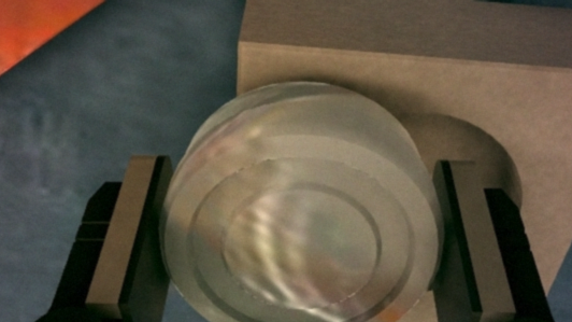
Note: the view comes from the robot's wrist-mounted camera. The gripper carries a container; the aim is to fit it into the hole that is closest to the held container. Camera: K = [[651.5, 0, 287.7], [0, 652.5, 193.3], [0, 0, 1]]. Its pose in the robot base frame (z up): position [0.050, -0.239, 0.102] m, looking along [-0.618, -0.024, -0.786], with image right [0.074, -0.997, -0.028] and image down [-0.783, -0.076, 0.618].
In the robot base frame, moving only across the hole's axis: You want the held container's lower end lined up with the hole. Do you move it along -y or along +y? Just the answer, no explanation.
-y
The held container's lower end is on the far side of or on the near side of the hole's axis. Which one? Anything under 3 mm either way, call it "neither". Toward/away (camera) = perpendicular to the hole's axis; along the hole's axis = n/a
Near side
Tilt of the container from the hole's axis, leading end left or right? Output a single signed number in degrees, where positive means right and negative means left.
0
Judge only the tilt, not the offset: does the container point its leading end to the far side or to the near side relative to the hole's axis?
Far side
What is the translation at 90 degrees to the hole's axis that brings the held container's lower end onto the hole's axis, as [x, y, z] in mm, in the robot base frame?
[-8.4, -23.0, 0.0]
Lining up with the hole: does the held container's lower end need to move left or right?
Right
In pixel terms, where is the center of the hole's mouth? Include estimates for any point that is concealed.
x=400, y=213
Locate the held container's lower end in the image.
x=301, y=189
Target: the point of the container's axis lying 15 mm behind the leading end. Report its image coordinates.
x=300, y=232
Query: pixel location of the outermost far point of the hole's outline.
x=401, y=295
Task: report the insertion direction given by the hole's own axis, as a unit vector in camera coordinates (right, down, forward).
[0.03, -0.62, 0.79]
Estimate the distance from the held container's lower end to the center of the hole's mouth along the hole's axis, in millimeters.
4.8
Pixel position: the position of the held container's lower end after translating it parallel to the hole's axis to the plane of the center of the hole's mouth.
x=302, y=175
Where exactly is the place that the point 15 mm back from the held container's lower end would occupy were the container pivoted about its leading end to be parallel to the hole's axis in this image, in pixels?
x=301, y=237
